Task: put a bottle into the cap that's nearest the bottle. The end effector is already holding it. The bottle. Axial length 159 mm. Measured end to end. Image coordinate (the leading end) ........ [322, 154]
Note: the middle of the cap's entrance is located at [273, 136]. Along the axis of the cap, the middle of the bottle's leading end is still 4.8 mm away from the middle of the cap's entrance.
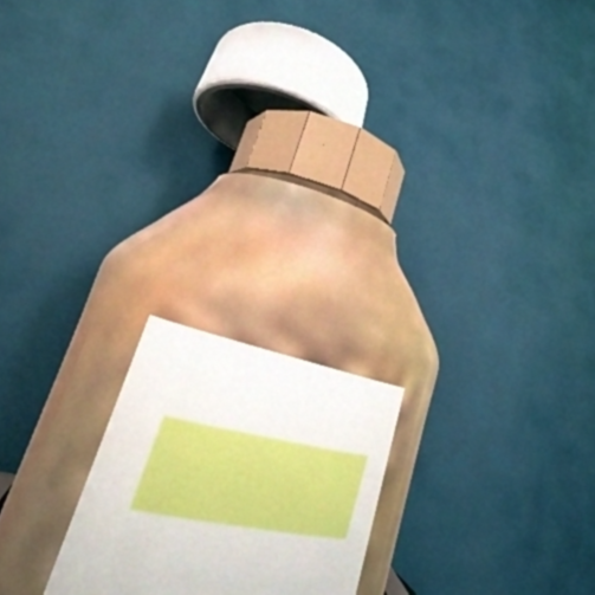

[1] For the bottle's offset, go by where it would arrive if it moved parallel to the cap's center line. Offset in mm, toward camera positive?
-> 9 mm
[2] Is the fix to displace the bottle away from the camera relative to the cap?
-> Yes
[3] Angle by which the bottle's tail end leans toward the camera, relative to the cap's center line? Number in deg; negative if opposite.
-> -3
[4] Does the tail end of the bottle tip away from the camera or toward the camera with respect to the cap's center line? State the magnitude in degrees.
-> Away, 3°
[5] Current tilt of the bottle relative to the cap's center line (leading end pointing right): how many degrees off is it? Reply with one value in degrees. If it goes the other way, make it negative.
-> +1
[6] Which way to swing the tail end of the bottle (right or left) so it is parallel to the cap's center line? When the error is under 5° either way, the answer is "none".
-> none
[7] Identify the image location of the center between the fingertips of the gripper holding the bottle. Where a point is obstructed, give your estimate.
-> [182, 559]
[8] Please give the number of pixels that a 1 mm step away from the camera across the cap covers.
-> 1.8
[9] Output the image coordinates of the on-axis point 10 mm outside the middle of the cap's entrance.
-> [261, 172]
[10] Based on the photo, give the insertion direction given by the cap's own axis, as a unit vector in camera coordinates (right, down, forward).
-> [0.28, -0.93, 0.24]
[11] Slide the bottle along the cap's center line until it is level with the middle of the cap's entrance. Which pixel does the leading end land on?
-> [328, 135]
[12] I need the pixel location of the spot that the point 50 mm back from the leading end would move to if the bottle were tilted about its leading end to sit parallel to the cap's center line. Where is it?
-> [255, 389]
